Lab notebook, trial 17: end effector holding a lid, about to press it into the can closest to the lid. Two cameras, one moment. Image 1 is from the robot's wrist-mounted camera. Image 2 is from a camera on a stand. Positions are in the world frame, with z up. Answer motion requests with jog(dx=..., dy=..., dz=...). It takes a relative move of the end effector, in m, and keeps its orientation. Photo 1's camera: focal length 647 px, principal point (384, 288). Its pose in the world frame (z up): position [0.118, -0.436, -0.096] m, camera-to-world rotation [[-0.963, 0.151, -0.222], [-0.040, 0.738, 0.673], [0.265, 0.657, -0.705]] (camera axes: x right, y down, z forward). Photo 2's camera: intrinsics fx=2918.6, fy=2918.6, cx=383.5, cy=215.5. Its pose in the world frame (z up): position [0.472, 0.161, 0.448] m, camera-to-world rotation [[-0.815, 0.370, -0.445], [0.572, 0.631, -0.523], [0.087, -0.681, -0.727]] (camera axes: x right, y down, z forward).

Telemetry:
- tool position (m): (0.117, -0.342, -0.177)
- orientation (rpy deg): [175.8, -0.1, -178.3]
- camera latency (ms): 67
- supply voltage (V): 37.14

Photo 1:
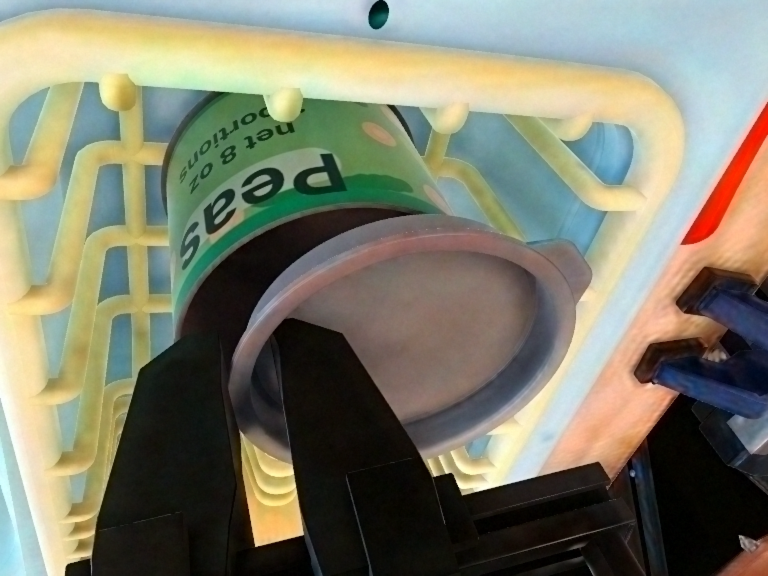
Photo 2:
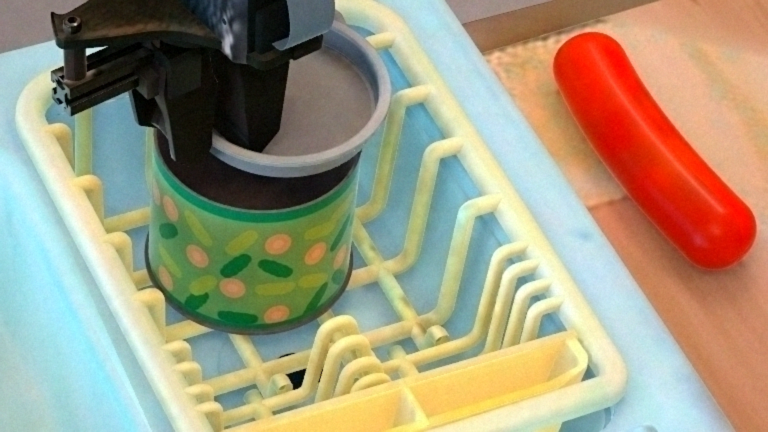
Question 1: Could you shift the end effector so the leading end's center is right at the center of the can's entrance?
jog(dx=0.010, dy=0.003, dz=-0.005)
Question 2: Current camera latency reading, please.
67 ms
